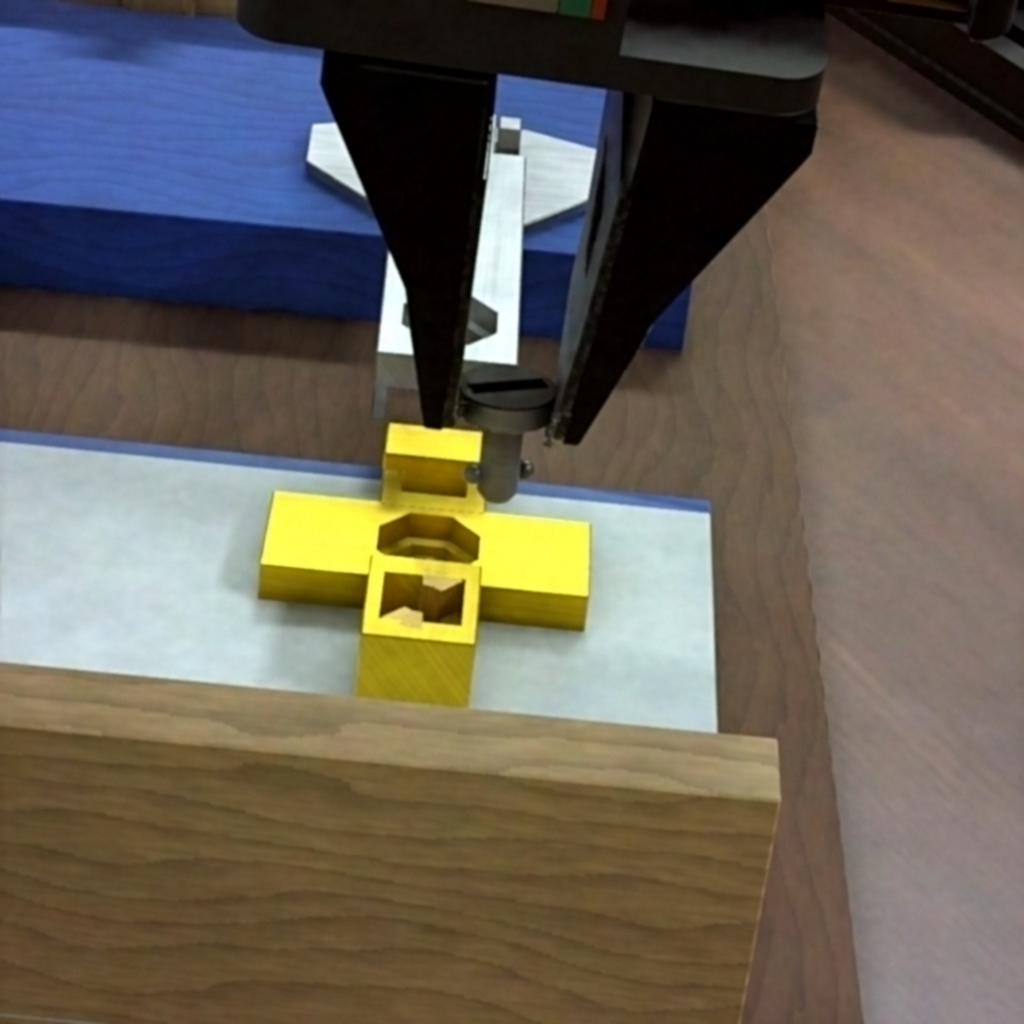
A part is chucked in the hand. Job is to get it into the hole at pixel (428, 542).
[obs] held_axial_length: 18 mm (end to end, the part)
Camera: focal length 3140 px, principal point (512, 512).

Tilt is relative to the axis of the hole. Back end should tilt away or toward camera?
toward
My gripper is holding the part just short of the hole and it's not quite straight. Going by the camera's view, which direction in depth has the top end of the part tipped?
Away from the camera
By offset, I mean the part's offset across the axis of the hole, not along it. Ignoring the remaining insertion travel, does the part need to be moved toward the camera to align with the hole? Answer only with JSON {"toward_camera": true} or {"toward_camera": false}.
{"toward_camera": false}
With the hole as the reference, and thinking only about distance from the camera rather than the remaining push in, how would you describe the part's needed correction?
Further from the camera
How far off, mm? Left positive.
-9 mm
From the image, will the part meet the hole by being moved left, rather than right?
Yes
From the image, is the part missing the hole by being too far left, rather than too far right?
No
